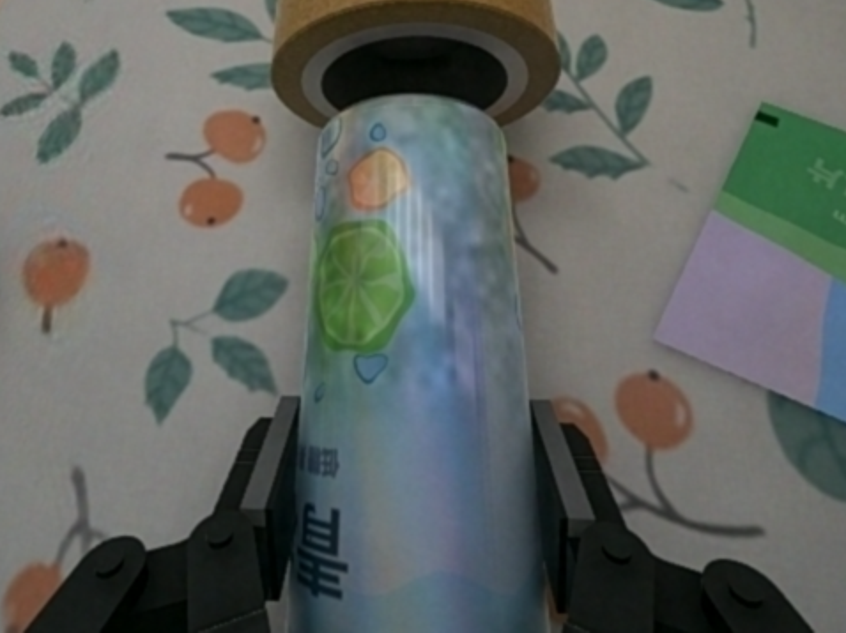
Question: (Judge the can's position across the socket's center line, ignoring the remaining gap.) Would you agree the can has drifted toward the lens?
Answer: No
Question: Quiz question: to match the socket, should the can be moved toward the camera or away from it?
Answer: Toward it
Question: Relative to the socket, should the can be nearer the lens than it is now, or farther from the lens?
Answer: Nearer
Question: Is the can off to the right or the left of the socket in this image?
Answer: The left
